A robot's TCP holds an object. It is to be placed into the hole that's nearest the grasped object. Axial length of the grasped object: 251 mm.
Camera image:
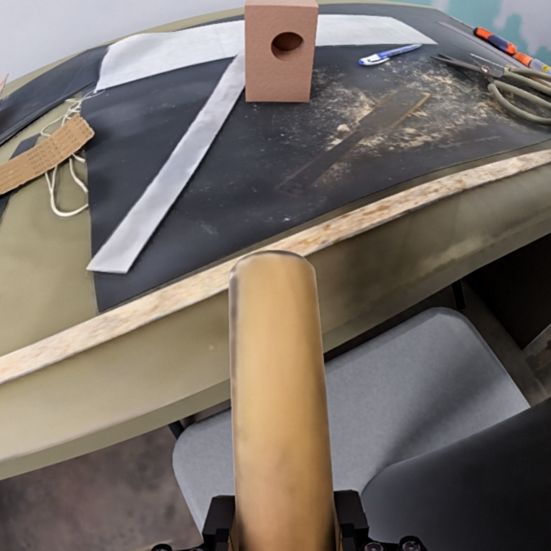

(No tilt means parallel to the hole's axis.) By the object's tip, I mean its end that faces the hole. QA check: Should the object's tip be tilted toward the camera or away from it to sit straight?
The tip should be tilted 9° away from the camera.

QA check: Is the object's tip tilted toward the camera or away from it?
The tip is tilted 9° toward the camera.

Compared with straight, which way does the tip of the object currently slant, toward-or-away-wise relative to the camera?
Toward the camera

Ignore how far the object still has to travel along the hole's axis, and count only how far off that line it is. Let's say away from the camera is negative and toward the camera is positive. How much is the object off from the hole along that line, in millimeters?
+11.1 mm

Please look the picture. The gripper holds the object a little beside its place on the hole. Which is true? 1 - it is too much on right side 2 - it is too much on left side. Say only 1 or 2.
2

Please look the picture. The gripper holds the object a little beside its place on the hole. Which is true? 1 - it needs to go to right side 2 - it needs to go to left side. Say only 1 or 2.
1

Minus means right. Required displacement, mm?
-16.0 mm
